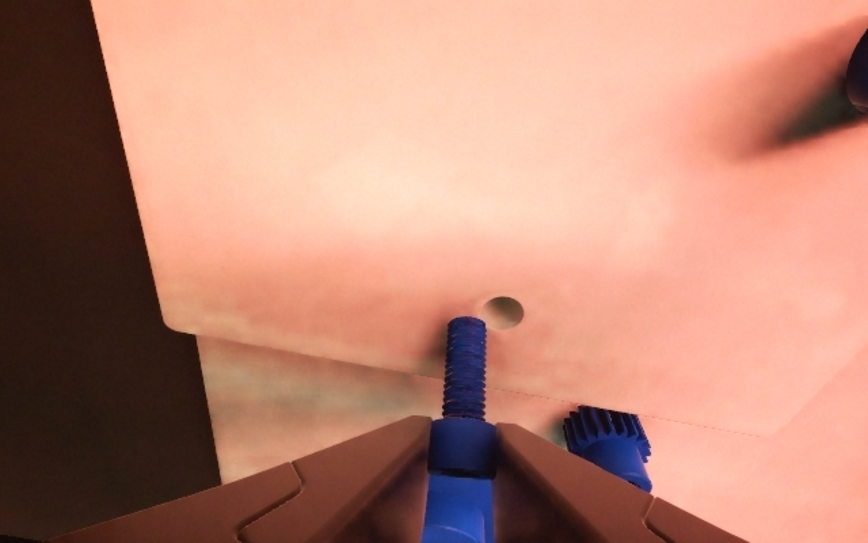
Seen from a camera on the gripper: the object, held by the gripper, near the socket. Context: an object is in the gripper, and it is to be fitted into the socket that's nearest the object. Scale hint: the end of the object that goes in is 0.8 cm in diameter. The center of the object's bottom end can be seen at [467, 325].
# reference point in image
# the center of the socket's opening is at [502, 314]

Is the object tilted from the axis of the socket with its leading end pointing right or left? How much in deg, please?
Right, 4°
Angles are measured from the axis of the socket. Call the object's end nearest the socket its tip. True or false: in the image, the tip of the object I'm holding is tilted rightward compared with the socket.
True
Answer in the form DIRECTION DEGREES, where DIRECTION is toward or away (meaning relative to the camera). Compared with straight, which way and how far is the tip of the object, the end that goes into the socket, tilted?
toward 25
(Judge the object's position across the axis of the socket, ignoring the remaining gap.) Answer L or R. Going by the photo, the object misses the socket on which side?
L
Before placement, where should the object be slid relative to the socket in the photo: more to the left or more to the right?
It should be slid more to the right.
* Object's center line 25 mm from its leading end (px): [462, 456]
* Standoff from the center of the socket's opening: 3.6 mm
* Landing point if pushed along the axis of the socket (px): [467, 314]
